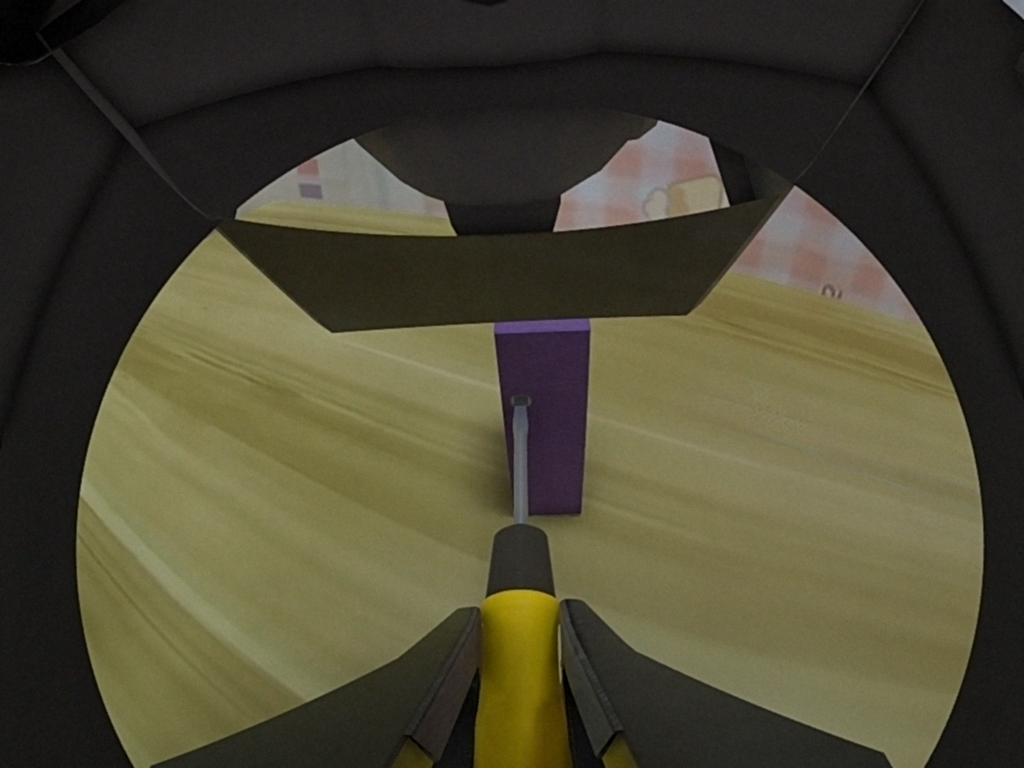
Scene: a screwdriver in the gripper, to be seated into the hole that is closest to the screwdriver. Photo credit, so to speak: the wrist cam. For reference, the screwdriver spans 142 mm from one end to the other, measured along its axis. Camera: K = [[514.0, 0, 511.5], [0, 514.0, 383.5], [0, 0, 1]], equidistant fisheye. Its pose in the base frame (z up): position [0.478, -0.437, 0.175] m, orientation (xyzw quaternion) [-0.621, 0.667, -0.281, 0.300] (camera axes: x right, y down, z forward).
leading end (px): (520, 406)
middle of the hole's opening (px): (520, 401)
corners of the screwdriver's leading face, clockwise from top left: (514, 405), (526, 405), (526, 407), (514, 408)
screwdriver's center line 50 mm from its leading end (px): (520, 551)
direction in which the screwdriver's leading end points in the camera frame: [0.01, -0.64, 0.77]
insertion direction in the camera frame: [0.02, -0.66, 0.75]
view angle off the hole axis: 43°
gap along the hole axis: 6.3 mm
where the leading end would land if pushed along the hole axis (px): (520, 392)
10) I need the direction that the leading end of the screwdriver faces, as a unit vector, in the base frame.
[1.00, -0.06, -0.03]
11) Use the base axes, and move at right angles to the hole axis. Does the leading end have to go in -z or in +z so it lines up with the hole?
-z
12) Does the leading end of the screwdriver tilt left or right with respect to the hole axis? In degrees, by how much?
left, 1°
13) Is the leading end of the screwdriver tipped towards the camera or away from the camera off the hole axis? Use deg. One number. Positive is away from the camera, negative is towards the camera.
+2
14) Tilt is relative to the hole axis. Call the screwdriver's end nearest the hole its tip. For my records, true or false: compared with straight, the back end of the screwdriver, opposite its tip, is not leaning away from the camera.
True
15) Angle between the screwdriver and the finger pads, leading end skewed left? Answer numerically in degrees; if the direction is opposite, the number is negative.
-1
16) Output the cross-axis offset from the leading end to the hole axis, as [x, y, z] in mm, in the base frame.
[0.0, 0.2, -3.6]
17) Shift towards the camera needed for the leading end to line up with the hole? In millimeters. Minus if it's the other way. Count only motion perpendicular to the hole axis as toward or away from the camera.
-3.6
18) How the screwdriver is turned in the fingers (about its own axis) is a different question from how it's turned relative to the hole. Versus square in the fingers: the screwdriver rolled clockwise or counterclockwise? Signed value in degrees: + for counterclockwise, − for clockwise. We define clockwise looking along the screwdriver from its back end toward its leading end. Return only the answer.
0
